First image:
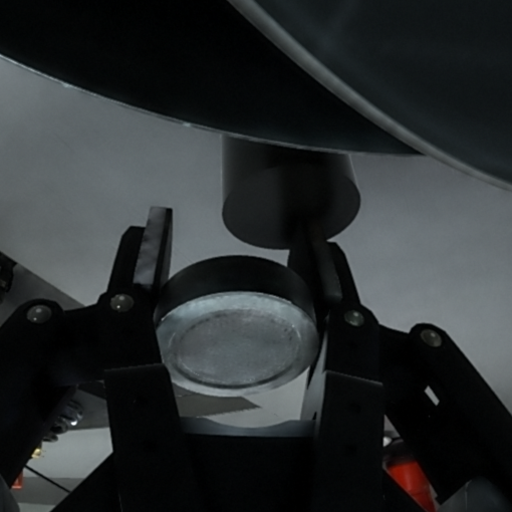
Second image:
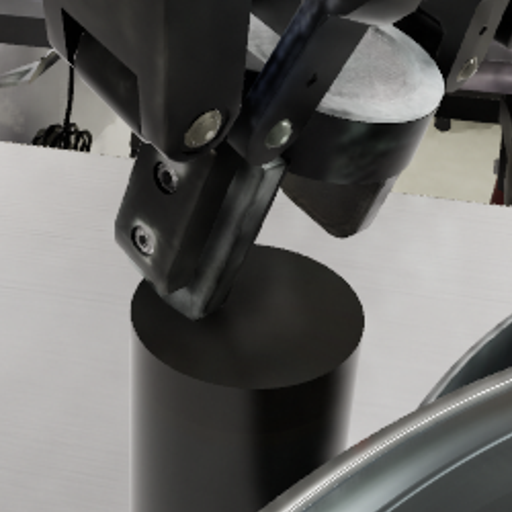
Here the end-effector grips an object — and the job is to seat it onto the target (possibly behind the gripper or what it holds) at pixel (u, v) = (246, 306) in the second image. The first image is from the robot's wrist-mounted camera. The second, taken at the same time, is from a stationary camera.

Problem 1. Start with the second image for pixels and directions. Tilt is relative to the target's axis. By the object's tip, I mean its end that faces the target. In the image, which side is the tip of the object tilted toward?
Left
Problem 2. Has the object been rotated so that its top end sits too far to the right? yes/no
yes
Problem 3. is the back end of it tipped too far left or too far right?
right
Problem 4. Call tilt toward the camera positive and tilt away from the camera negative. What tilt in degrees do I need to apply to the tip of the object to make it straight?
+8°
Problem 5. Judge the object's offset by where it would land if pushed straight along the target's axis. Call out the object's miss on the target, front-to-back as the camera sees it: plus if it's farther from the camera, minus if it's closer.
+16.7 mm
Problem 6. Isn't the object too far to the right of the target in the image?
Yes
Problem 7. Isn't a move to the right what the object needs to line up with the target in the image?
No
